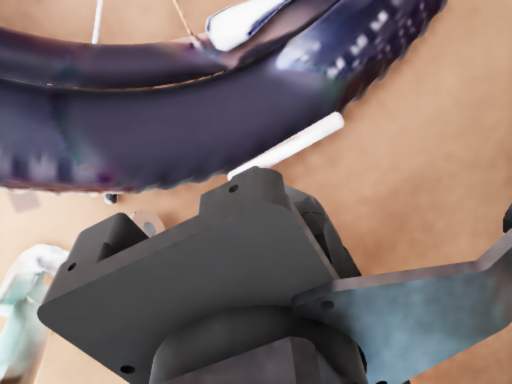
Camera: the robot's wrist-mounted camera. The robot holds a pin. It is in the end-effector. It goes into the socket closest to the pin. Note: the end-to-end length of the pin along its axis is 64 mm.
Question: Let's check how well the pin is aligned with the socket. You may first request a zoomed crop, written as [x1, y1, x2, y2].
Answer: [70, 90, 260, 280]
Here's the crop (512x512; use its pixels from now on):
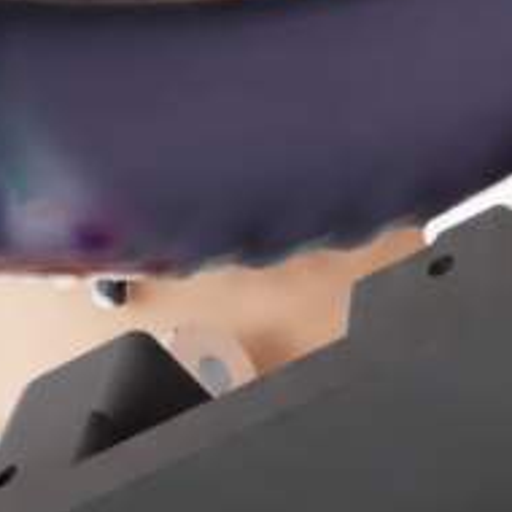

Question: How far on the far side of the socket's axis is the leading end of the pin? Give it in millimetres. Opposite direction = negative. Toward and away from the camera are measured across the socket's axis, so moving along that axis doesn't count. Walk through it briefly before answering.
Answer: Leading end at (434, 242), socket at (214, 374)
Gap along the axis ≈ 65.7 mm
Pushed straight in, it lands at (206, 379)
Its miss has a component of 9.7 px towards the camera
Scale that way ≈ 3.17 px/mm
Offset = 9.7 / 3.17 = 3.1 mm
Answer: -3.1

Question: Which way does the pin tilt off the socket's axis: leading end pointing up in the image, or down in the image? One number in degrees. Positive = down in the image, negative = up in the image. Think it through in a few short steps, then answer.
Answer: Leading end at (434, 242)
10 mm back along its center line: (474, 219)
If it were straight, that would be at (474, 217)
The difference has a component of 1.5 px down in the image
At about 5.38 px/mm, that's 1.5 / 5.38 = 0.3 mm
Its tail end leans asin(0.3 / 10) = 2° that way, so its leading end points up in the image
Answer: -2
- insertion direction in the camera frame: [-0.78, 0.44, 0.44]
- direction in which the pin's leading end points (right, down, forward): [-0.78, 0.40, 0.48]
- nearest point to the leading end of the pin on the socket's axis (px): (440, 238)
